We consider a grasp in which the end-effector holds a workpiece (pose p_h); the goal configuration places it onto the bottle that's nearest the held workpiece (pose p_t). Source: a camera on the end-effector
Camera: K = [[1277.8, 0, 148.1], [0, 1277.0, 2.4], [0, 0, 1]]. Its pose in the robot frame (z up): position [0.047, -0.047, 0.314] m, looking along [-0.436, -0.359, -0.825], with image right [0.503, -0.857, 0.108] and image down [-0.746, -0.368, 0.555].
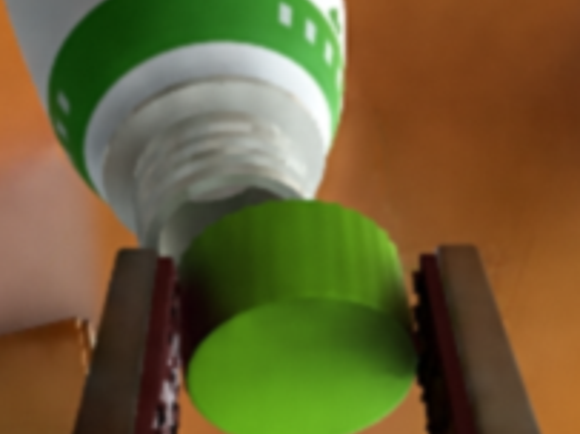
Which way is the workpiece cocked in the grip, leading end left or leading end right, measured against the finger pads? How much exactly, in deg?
left, 6 deg
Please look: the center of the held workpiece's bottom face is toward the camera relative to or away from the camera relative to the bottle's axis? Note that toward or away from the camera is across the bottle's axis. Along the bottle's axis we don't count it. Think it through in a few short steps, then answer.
Leading end at (286, 280), bottle at (230, 239)
Gap along the axis ≈ 8.2 mm
Pushed straight on, it lands at (275, 238)
Its miss has a component of 9.7 px away from the camera
Scale that way ≈ 4.97 px/mm
Offset = 9.7 / 4.97 = 2.0 mm
=> away
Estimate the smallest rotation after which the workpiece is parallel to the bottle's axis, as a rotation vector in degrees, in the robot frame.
[3, 4, 0]
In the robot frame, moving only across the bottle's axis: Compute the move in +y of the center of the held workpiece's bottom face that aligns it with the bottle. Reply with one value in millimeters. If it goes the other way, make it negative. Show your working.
Move right ≈ -6.3 mm, along [0.68, -0.73, 0.00]
Move away from the camera ≈ -2.0 mm, along [-0.73, -0.68, 0.00]
y: -6.3 × -0.73 + -2.0 × -0.68 = 6.0 mm
=> 6.0
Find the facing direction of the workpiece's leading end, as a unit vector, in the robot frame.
[0.06, -0.04, -1.00]
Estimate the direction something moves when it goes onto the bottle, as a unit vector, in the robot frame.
[0.00, 0.00, -1.00]
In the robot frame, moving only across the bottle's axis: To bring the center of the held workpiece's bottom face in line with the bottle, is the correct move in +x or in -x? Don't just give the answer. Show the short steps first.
Move right ≈ -6.3 mm, along [0.68, -0.73, 0.00]
Move away from the camera ≈ -2.0 mm, along [-0.73, -0.68, 0.00]
x: -6.3 × 0.68 + -2.0 × -0.73 = -2.8 mm
=> -x
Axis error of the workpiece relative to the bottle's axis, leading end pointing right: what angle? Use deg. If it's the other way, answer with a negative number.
4
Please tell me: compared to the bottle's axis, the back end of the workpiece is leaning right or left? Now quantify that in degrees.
left, 4 deg
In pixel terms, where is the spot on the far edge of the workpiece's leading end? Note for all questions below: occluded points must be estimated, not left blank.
(303, 352)
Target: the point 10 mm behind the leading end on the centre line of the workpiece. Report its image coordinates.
(295, 338)
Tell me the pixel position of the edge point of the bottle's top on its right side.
(315, 218)
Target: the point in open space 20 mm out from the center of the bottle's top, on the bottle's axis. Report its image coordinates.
(254, 347)
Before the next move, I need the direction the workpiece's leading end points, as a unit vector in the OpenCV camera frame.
[-0.04, -0.58, 0.81]
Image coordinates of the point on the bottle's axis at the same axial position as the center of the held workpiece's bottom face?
(239, 281)
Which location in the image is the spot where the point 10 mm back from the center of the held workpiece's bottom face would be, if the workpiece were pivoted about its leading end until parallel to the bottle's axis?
(301, 336)
